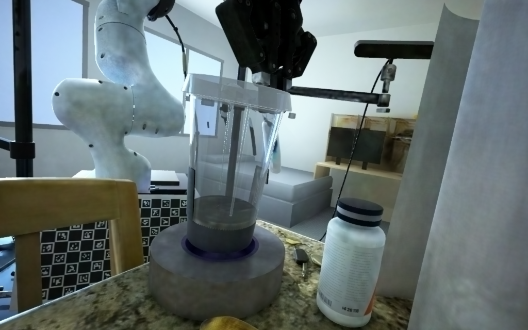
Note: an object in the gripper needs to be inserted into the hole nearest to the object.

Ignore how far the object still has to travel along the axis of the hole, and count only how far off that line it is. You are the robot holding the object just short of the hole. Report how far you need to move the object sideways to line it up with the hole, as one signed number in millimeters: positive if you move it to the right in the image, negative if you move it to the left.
+1.9 mm
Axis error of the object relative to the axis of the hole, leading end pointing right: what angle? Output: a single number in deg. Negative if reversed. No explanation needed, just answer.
-2
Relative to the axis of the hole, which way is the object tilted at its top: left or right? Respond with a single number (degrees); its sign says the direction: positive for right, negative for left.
2
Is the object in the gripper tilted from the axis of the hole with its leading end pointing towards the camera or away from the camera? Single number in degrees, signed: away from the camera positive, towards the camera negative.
5
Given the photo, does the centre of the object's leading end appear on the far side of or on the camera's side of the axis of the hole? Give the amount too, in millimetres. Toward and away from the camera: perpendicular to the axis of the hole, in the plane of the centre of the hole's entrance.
Unclear from this view: somewhere between 0.0 mm and 10.0 mm to the far side. I'd look again from closer, or from another side.
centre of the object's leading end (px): [220, 235]
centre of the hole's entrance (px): [221, 241]
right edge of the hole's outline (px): [255, 243]
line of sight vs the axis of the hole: 64 degrees
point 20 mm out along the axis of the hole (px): [222, 224]
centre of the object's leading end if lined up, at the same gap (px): [221, 236]
